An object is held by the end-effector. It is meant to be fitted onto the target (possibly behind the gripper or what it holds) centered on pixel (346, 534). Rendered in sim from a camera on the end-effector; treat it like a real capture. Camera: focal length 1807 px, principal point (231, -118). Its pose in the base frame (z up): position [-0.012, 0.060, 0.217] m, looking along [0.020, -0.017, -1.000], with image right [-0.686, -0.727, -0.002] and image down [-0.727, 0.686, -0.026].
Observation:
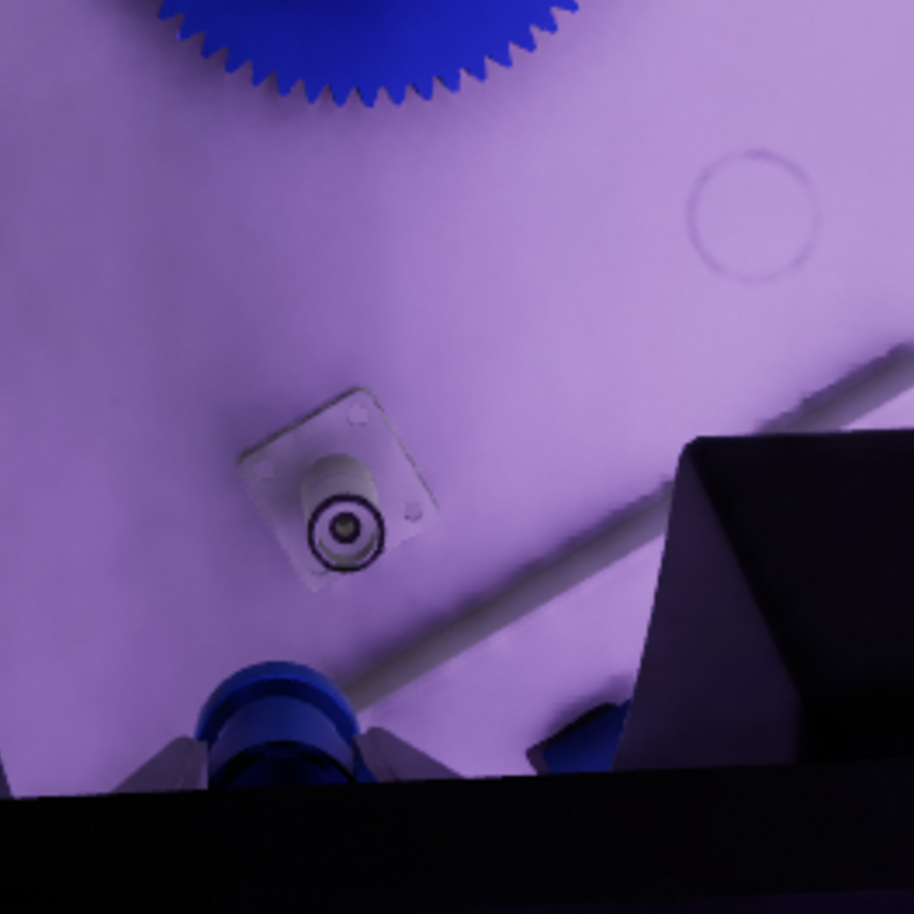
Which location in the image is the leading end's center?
(277, 743)
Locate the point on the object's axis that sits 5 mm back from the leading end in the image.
(278, 769)
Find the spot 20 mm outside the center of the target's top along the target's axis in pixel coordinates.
(359, 605)
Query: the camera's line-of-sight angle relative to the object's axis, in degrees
23.9
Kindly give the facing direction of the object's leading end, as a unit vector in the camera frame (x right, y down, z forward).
[0.00, 0.03, 1.00]
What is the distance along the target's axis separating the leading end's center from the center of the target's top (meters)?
0.0334
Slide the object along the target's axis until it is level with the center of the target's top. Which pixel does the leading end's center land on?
(269, 601)
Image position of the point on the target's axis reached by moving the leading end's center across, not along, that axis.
(370, 662)
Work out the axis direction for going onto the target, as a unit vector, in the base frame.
[0.00, 0.00, -1.00]
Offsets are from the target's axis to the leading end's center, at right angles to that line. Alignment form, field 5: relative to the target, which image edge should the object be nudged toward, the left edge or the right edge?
Right edge
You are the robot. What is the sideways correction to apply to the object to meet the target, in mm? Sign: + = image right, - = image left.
+8.9 mm
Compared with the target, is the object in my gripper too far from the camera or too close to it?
It's too far from the camera.
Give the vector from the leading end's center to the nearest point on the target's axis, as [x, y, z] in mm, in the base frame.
[-0.5, -10.8, 0.0]
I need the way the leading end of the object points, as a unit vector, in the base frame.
[0.00, 0.00, -1.00]
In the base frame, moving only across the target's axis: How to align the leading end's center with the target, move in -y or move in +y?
-y
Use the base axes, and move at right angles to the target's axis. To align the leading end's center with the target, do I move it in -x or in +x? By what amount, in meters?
0.0005 m -x
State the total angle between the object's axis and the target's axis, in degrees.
0.2
